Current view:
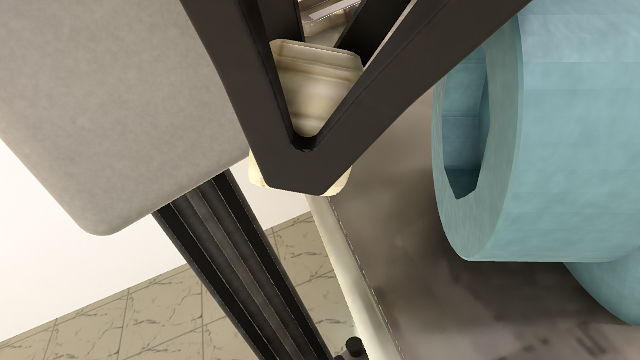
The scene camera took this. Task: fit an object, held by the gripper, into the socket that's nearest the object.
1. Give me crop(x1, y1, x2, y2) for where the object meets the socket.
crop(260, 10, 580, 330)
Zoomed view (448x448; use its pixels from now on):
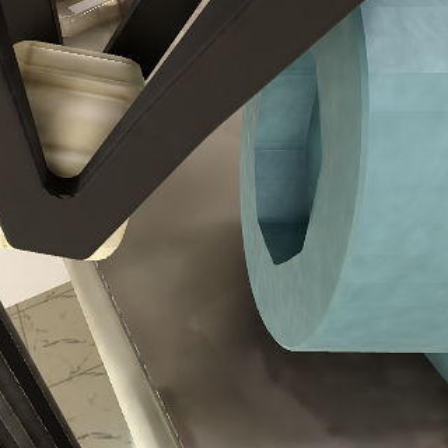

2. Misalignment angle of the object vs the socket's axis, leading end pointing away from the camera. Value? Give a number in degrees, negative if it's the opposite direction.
6

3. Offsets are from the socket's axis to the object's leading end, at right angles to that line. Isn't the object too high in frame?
No

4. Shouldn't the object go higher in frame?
Yes

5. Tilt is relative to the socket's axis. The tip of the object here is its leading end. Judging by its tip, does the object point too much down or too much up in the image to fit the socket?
down

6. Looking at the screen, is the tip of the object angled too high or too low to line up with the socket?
Too low

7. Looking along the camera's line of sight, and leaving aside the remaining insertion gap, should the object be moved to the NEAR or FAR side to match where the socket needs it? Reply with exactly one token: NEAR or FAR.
NEAR

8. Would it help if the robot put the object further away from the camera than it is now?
No
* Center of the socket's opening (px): (281, 151)
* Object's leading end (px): (128, 165)
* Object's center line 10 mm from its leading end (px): (77, 157)
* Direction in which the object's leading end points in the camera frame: [0.99, 0.15, 0.08]
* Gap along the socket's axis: 28.3 mm
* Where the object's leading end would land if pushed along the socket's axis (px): (275, 165)
